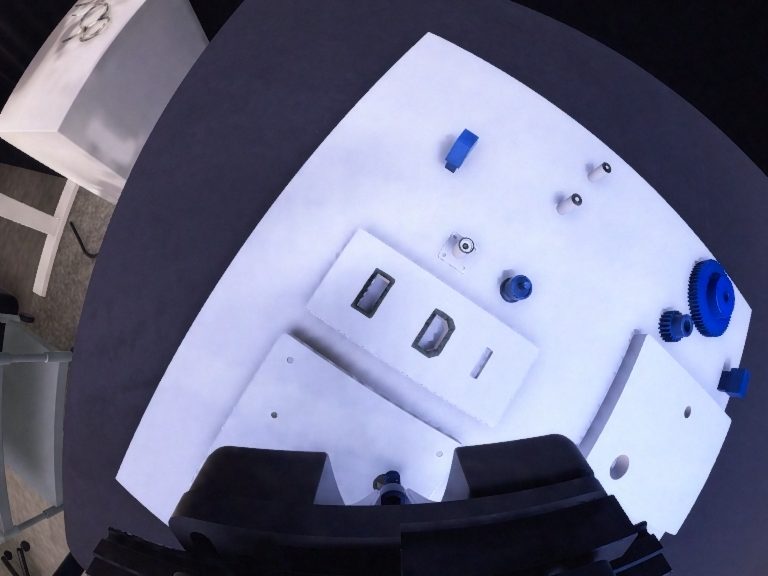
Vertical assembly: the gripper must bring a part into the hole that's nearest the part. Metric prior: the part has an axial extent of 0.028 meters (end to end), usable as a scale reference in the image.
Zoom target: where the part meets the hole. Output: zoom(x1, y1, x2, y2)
zoom(350, 410, 450, 510)
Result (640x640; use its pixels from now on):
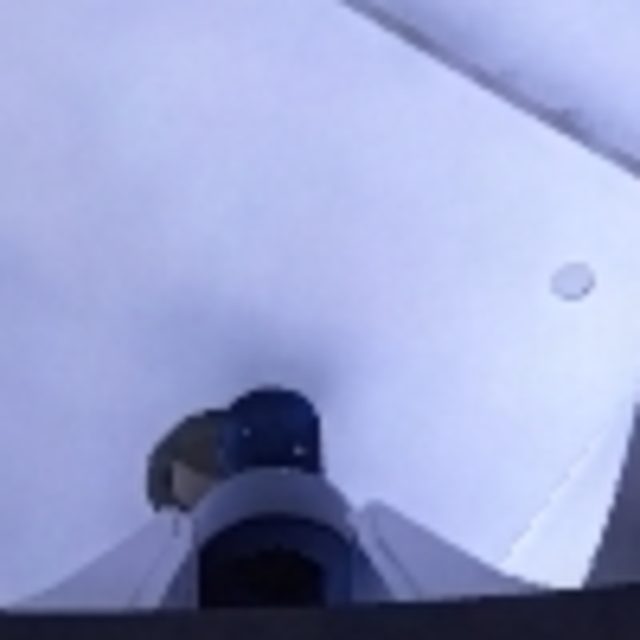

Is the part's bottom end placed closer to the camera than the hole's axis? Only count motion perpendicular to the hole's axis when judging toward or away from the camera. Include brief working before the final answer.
Leading end at [270, 427], hole at [227, 480]
Gap along the axis ≈ 0.7 mm
Pushed straight in, it lands at [269, 423]
Its miss has a component of 49.8 px closer to the camera
Scale that way ≈ 10.73 px/mm
Offset = 49.8 / 10.73 = 4.6 mm
=> Yes
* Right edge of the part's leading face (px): [320, 420]
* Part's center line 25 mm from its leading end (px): [275, 570]
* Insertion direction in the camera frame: [-0.05, 0.13, 0.99]
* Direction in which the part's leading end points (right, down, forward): [0.01, 0.11, 0.99]
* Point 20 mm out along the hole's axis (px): [242, 591]
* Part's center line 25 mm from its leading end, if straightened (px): [296, 564]
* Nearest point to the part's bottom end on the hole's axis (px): [227, 484]
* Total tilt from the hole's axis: 4 degrees
